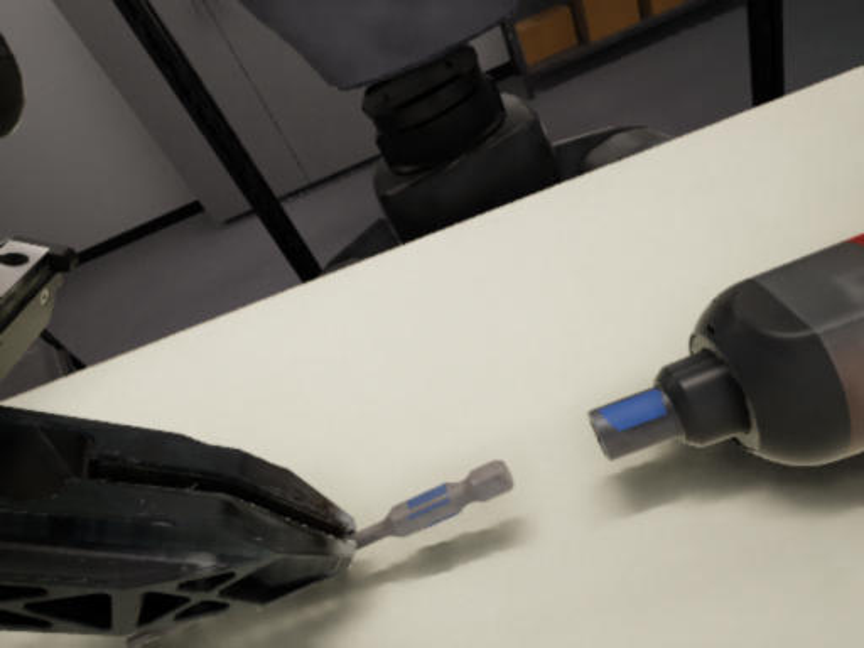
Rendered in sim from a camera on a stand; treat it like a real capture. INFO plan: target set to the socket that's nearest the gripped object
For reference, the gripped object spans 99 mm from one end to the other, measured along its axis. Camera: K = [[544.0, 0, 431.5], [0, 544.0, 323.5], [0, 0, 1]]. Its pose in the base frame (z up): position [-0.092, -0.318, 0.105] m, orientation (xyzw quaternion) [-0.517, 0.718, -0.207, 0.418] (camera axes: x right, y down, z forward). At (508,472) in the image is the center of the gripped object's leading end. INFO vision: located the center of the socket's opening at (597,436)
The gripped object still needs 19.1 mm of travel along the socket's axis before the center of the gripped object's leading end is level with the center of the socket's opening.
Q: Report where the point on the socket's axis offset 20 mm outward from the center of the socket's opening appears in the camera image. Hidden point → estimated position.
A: (502,471)
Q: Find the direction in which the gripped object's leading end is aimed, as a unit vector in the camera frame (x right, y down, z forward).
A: [0.87, -0.46, -0.19]
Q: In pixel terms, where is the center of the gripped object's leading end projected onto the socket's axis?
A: (506,470)
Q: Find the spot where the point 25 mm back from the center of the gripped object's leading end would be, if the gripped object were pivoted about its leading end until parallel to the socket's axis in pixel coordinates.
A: (395,514)
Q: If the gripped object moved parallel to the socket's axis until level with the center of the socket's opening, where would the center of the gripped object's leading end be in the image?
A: (599,439)
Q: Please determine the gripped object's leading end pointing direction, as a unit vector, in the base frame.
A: [0.01, -0.99, 0.10]
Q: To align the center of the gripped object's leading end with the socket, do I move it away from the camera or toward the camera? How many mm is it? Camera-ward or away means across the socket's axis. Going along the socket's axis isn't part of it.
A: Can't tell exactly from this view: somewhere between 19.0 mm toward and 2.0 mm away. I'd look again from closer, or from another side.
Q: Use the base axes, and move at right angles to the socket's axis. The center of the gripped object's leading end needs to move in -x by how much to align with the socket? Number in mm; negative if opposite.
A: -0.3
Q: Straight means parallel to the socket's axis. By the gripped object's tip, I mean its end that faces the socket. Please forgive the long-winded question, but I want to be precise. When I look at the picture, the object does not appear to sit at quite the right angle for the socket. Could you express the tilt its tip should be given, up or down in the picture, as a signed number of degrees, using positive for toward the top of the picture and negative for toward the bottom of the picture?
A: -4°
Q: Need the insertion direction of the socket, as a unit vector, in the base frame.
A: [0.00, -1.00, 0.00]
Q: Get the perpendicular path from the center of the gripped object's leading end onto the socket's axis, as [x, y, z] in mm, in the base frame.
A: [0.3, 0.0, 0.6]
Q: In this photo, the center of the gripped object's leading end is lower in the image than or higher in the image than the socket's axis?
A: Lower
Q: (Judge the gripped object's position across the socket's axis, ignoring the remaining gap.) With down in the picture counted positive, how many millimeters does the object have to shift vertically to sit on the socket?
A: -0.6 mm
